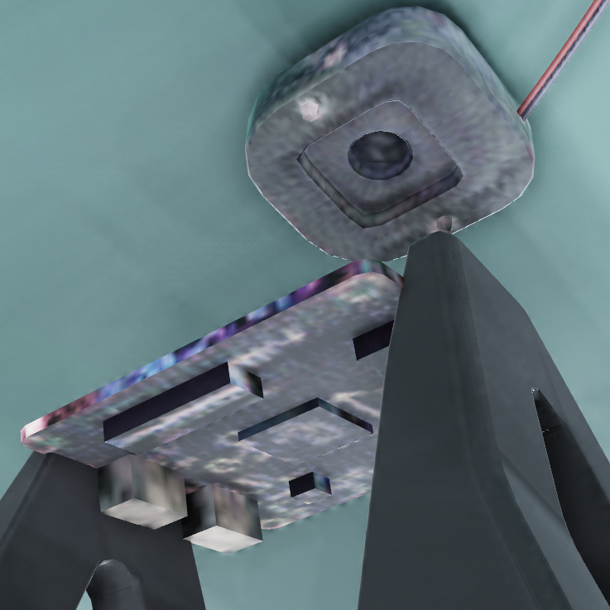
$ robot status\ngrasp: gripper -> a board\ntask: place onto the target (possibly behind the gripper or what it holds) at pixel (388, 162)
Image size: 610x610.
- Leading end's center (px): x=306, y=408
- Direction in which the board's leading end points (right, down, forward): [-0.12, -0.86, 0.50]
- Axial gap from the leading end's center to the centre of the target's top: 23.5 mm
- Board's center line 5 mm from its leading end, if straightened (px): x=304, y=451
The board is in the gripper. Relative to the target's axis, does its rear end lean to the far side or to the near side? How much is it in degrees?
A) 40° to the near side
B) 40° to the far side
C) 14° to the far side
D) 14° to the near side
C
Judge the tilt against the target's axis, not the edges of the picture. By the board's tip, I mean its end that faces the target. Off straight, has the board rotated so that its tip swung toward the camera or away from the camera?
Toward the camera
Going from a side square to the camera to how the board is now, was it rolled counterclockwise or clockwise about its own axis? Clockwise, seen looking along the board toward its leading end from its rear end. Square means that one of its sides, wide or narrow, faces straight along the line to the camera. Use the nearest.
Counterclockwise
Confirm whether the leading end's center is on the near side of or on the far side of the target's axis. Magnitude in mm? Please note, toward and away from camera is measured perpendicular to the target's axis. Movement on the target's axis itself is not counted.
Far side, 10.4 mm
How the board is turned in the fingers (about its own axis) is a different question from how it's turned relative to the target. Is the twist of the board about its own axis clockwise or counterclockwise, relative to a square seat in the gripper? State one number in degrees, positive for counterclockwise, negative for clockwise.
1
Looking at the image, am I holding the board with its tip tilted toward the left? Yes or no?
Yes
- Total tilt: 18°
